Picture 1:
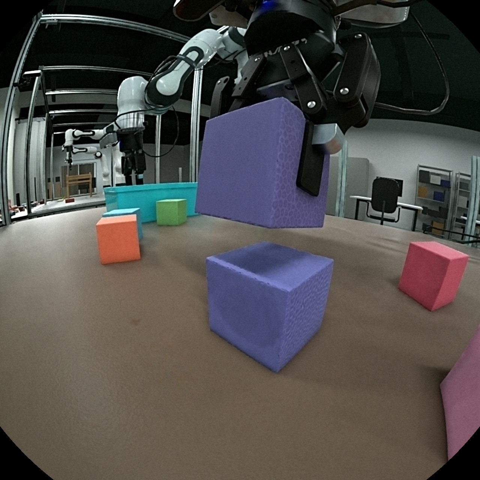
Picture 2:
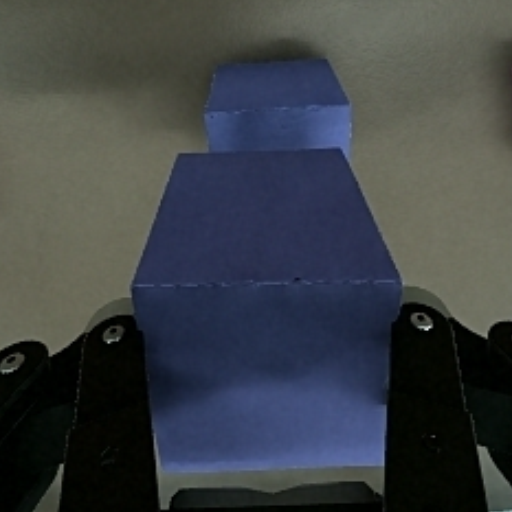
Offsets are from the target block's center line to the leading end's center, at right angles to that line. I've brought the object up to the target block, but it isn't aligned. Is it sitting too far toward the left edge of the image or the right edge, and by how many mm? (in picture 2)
The left edge, 9 mm
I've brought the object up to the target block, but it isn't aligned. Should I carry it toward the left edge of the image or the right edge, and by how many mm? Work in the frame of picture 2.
The right edge, 9 mm
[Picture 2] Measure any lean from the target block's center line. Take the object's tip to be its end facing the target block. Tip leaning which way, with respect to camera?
Away from the camera.
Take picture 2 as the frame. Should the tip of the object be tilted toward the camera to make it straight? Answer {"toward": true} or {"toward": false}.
{"toward": true}
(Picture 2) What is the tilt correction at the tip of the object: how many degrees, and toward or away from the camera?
7° toward the camera
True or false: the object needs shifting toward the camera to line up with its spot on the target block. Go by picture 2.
True
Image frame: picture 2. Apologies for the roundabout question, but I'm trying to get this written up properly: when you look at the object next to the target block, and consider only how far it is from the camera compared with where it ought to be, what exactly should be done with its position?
Move it closer to the camera
